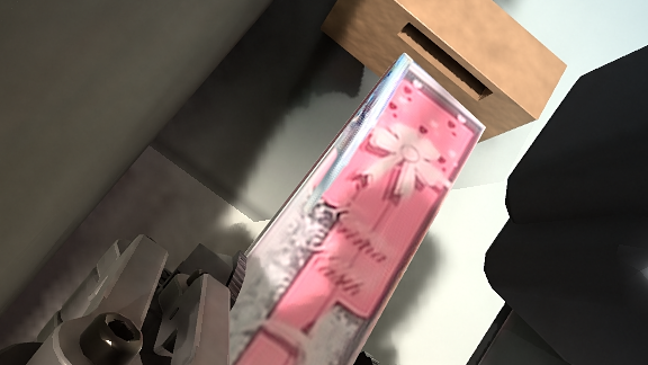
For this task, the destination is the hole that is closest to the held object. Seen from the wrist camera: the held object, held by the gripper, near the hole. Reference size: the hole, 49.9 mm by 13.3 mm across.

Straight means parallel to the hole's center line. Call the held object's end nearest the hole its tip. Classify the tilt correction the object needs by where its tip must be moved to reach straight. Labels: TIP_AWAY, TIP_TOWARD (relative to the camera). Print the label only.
TIP_TOWARD
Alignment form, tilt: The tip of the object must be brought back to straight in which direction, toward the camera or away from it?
The tip must be brought back 11° toward the camera.
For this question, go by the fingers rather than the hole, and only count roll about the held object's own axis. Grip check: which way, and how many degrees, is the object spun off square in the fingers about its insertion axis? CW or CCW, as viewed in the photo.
CW 2°
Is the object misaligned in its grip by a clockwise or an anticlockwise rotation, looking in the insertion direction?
Clockwise
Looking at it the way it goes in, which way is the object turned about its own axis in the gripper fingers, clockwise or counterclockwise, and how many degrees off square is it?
2° clockwise
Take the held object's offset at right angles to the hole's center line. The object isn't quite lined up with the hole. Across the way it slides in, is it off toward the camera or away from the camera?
toward
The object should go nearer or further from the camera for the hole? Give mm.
Further, 2.0 mm.
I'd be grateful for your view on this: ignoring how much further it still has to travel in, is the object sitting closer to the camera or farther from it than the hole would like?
closer
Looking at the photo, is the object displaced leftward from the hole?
No
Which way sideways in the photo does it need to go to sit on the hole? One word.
left
